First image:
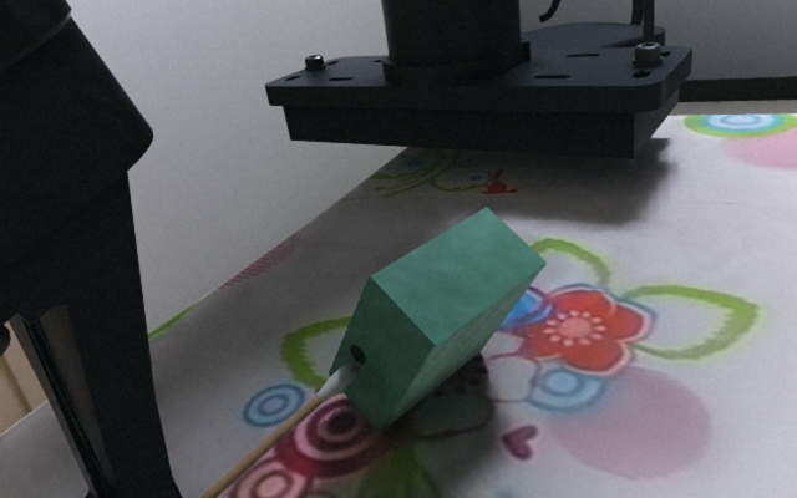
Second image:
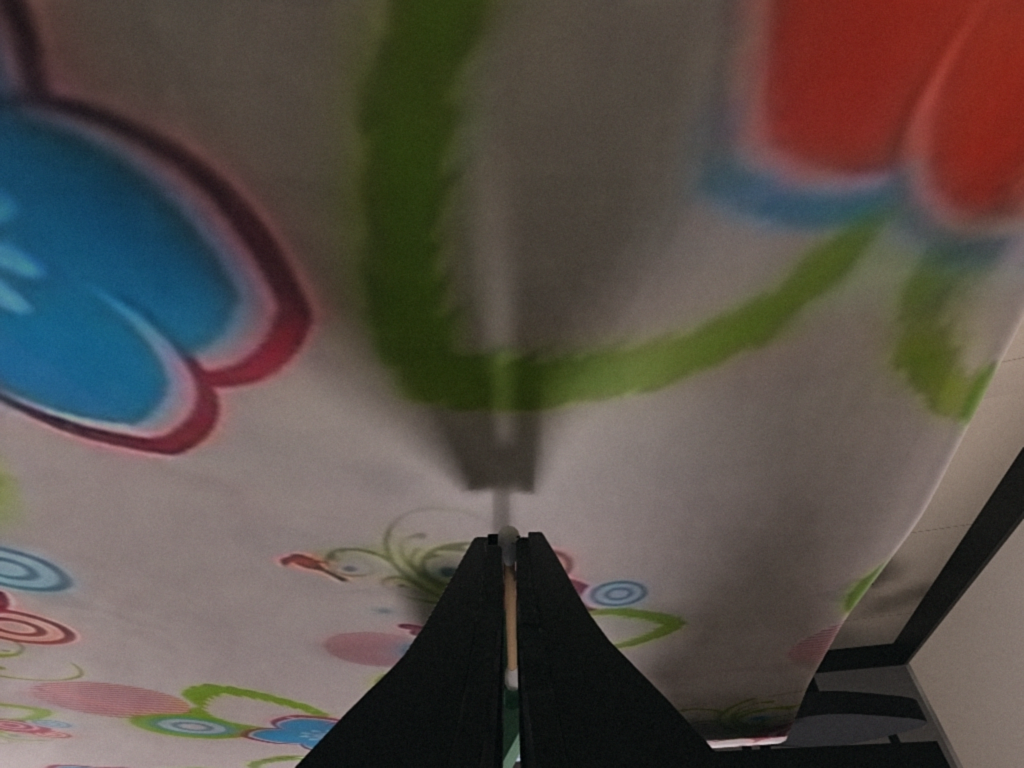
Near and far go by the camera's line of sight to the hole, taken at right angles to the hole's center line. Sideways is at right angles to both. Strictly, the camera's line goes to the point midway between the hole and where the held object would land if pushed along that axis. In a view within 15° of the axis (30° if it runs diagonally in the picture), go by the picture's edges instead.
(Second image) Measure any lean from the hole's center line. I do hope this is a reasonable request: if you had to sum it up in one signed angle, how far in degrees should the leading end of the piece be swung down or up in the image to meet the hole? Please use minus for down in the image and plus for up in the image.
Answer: +7°

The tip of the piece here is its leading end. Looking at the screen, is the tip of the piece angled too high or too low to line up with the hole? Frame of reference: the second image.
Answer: Too low

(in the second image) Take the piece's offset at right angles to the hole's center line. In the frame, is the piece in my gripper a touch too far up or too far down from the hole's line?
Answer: up

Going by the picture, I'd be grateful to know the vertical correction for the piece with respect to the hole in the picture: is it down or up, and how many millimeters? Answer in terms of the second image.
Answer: Down, 2 mm

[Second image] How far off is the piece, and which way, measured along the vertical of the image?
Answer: 2 mm toward the top
